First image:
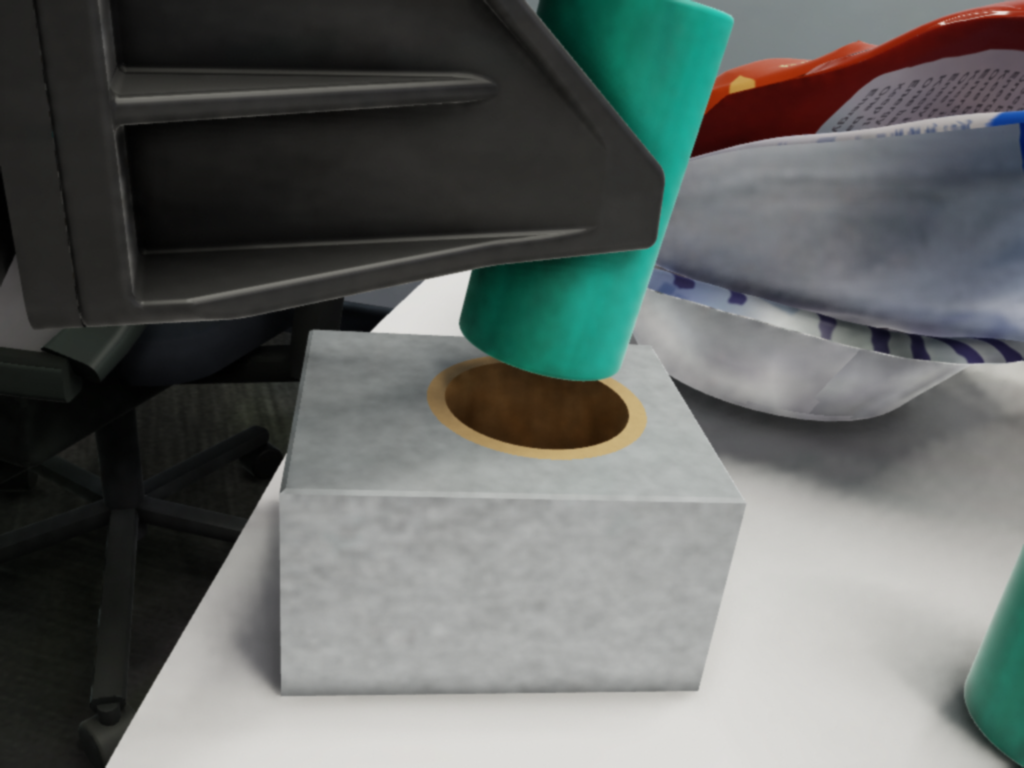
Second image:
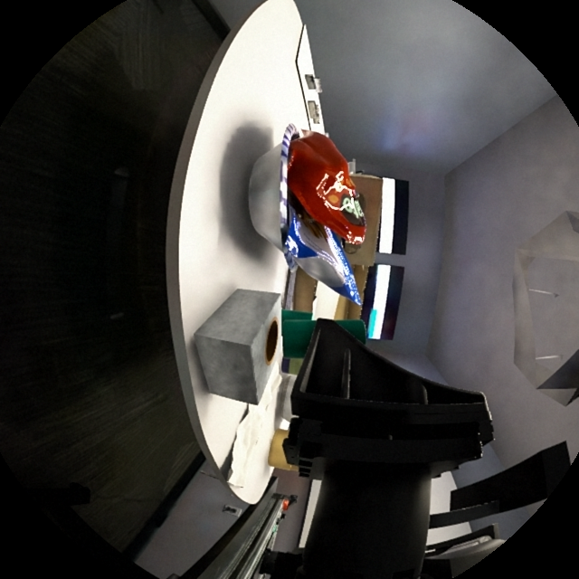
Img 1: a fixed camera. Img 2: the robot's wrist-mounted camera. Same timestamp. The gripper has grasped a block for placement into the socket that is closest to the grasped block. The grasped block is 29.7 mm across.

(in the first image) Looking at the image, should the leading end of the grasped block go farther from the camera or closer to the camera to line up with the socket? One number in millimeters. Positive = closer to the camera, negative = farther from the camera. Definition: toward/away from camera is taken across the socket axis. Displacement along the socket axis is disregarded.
3.5

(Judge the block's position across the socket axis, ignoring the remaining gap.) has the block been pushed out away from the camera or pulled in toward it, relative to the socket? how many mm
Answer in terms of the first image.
pushed out away from the camera, 3.5 mm

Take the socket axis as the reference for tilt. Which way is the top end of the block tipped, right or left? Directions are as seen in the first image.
It's tipped right.

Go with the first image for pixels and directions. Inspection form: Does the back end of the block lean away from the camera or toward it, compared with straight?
The back end leans 5° away from the camera.

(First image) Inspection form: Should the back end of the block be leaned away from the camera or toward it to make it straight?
The back end should be leaned 5° toward the camera.
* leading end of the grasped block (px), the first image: (539, 346)
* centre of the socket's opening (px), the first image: (537, 402)
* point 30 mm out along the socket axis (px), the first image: (558, 240)
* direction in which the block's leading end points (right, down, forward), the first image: [-0.25, 0.89, 0.37]
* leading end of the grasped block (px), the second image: (284, 339)
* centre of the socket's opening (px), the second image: (272, 341)
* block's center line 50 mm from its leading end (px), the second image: (349, 338)
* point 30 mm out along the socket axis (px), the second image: (310, 346)
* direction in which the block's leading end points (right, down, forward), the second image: [-1.00, 0.01, 0.07]
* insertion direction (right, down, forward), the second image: [-0.98, -0.10, 0.19]
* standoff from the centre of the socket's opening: 9.3 mm
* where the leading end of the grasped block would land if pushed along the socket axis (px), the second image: (272, 337)
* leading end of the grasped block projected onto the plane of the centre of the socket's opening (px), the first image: (533, 392)
